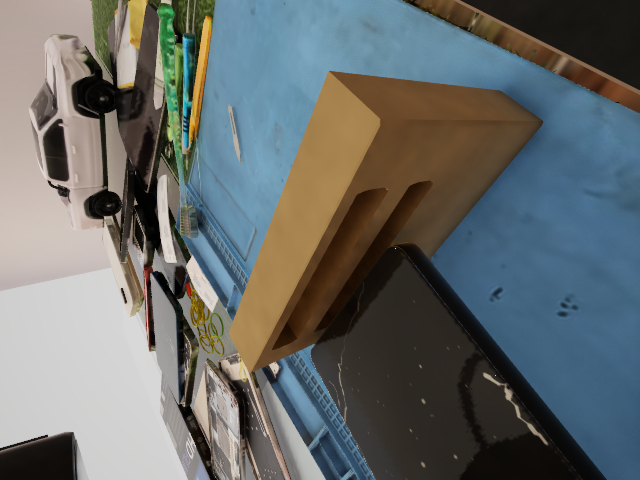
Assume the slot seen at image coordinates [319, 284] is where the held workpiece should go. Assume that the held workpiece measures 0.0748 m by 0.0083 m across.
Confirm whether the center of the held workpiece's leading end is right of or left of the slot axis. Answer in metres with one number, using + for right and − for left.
0.0047
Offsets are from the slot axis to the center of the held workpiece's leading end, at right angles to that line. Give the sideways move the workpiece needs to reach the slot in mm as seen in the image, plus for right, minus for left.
-4.7 mm
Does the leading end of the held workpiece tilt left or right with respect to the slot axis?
Right
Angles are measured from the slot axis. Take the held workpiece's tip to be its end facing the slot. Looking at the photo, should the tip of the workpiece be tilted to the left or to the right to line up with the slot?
To the left.
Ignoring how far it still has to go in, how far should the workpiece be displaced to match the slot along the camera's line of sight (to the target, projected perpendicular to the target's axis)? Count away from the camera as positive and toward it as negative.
-22.7 mm
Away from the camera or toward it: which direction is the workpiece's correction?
Toward the camera.
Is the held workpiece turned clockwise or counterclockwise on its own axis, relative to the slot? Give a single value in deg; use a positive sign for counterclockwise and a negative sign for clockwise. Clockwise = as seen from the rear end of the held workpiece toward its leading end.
0.7
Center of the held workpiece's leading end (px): [350, 302]
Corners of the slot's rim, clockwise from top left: [358, 191], [391, 186], [295, 340], [270, 351]
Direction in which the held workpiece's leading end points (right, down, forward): [-0.49, -0.74, 0.46]
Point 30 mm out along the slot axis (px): [377, 366]
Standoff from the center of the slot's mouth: 0.0039 m
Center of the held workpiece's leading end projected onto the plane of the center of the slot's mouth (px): [344, 294]
